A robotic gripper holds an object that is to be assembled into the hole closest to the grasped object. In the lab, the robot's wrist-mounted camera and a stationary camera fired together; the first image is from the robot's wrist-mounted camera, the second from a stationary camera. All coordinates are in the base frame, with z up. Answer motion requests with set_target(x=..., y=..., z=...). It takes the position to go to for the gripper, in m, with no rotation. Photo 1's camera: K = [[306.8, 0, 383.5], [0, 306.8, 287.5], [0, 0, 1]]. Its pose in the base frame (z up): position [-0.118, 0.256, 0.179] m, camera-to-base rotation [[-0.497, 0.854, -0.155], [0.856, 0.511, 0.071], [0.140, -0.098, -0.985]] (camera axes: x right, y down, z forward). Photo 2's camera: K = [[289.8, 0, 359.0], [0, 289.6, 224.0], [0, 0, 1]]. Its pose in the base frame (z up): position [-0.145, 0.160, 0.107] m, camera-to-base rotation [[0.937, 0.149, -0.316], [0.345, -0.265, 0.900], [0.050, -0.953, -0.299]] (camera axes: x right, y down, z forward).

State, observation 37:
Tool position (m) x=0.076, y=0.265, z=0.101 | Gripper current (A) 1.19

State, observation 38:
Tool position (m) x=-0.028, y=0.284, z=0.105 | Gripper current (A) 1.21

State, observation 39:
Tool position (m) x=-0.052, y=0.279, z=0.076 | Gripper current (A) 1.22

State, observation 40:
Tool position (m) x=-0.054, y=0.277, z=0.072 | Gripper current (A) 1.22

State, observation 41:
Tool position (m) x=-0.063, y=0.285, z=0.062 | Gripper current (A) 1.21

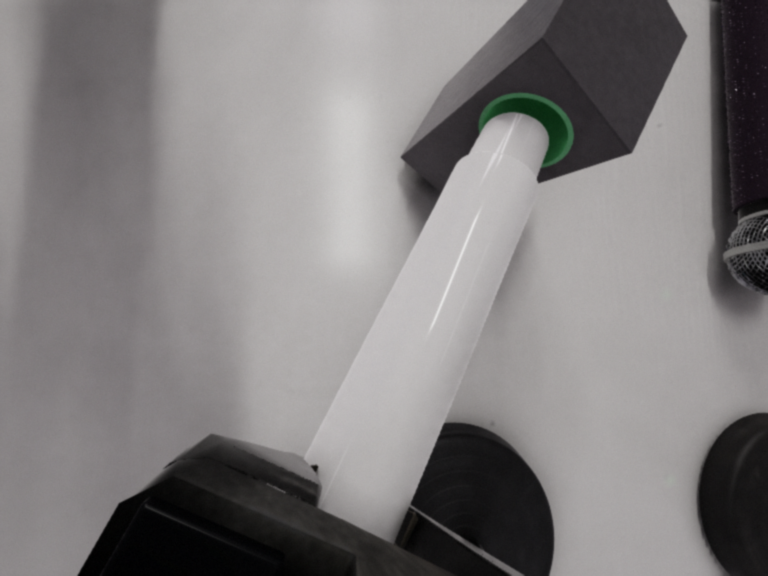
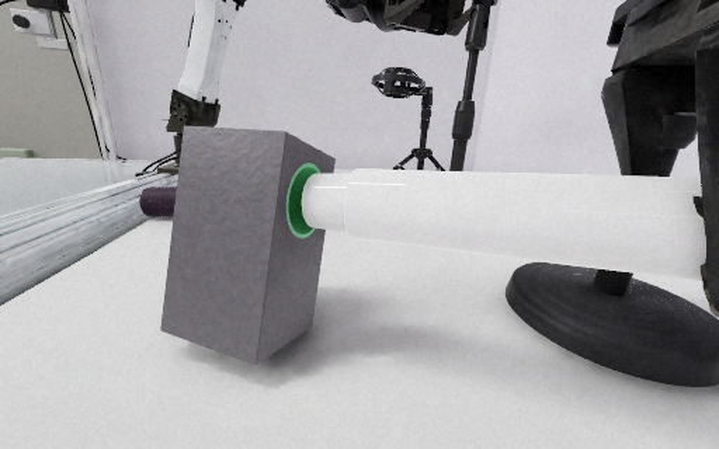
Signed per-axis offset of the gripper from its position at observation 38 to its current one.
x=-0.035, y=0.001, z=-0.043

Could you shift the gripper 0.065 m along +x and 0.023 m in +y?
set_target(x=0.002, y=0.308, z=0.062)
